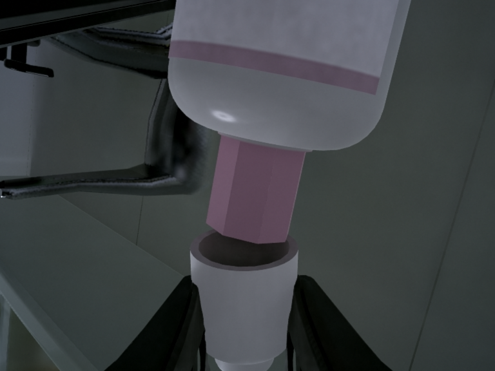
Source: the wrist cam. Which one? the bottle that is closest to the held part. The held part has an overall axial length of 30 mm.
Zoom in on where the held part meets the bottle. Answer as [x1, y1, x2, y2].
[140, 161, 350, 371]
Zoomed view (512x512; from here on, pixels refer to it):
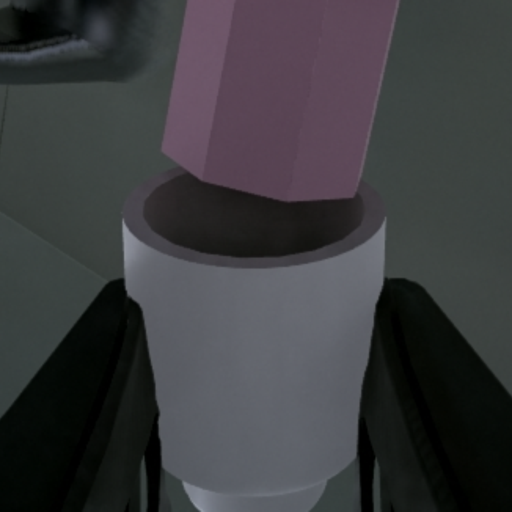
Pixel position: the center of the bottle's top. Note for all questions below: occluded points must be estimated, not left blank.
(264, 163)
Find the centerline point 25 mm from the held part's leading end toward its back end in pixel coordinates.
(254, 442)
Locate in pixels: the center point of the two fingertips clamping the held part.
(253, 338)
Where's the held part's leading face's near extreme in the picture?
(244, 268)
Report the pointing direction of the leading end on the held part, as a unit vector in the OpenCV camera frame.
[0.00, -0.96, -0.29]
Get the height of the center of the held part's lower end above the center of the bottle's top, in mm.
4.0 mm
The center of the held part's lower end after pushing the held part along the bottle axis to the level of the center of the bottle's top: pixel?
(262, 164)
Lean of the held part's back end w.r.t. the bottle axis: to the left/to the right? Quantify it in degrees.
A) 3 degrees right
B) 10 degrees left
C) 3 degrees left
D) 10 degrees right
D
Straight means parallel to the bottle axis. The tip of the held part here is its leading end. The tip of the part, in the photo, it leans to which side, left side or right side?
left
